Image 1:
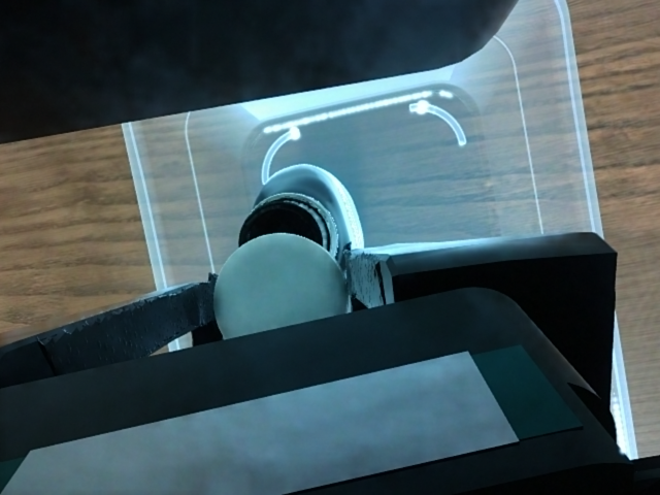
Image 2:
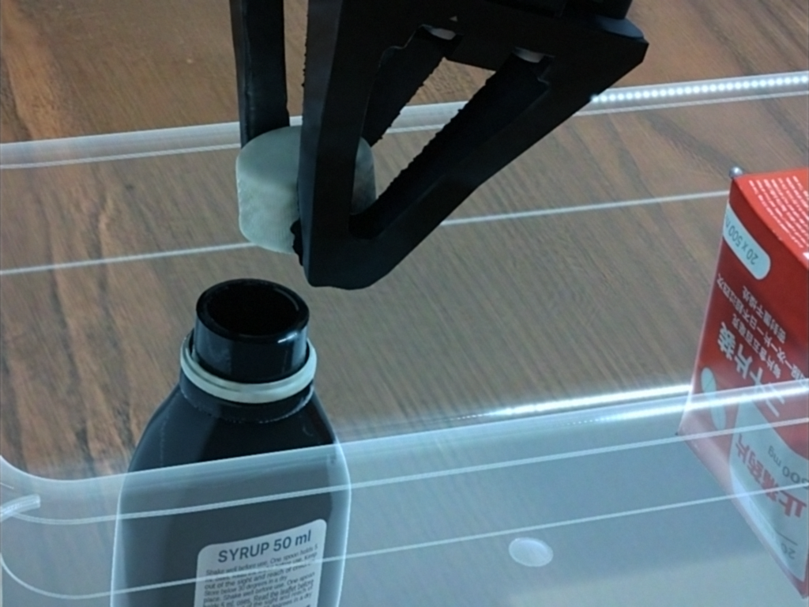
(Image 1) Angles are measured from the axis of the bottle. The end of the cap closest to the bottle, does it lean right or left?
It leans left.
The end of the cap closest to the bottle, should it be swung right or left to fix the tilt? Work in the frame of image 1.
It should be swung right.
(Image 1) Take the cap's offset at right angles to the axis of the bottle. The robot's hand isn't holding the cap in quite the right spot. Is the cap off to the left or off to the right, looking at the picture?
It's off to the right.
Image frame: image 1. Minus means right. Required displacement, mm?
6 mm
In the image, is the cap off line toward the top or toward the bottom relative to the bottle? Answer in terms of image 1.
Toward the bottom
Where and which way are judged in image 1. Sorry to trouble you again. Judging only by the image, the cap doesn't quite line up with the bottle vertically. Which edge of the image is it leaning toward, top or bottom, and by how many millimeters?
Bottom, 11 mm
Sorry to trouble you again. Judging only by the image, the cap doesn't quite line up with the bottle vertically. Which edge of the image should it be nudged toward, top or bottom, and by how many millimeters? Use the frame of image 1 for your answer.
Top, 11 mm
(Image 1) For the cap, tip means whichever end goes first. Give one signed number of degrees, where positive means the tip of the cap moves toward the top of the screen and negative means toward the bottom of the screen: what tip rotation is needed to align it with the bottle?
9
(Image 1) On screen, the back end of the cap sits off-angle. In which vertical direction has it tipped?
Up
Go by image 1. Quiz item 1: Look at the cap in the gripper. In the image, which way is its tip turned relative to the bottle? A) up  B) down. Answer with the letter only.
B
